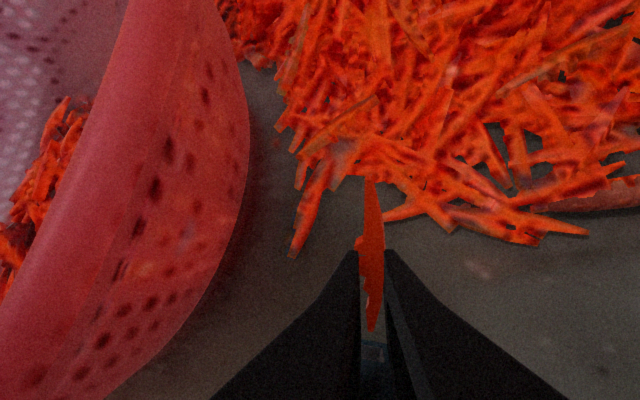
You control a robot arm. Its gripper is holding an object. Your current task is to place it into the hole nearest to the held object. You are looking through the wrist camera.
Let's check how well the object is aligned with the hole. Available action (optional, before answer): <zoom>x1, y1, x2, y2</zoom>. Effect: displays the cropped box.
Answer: <zoom>280, 200, 480, 400</zoom>
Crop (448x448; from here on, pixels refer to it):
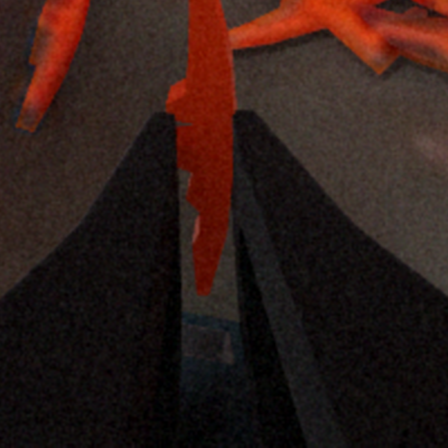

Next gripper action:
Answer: Swing the object's back end 8° right and 14° away from the camera, pivoting on its leading end. Roll it 7° counterclockwise, as seen from its back end. Shift the object 7 mm away from the camera. Then push it straight in.

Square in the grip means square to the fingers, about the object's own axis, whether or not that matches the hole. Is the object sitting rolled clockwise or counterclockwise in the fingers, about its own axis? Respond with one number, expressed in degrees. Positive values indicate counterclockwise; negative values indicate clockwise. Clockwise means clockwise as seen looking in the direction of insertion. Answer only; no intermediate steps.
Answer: -6
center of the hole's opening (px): [192, 340]
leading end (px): [205, 282]
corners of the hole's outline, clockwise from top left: [156, 319], [226, 332], [231, 362], [156, 348]
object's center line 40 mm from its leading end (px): [205, 11]
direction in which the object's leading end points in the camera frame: [0.05, 0.94, 0.33]

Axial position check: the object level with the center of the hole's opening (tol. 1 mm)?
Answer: no
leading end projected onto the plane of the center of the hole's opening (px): [189, 367]
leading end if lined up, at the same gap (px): [207, 259]
